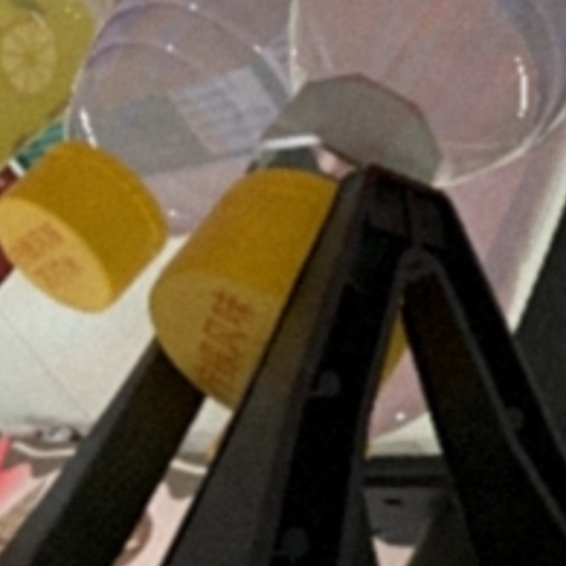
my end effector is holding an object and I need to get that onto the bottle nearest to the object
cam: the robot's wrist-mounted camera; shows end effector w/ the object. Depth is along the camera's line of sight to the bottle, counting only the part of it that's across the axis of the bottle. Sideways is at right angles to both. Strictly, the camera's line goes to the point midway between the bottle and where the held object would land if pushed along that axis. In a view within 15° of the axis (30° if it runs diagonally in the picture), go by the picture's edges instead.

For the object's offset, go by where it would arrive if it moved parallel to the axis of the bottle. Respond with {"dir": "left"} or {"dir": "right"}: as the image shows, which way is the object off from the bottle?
{"dir": "right"}
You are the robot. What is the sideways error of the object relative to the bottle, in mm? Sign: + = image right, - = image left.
+4.4 mm
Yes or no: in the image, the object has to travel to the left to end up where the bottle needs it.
Yes
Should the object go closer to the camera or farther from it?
Farther
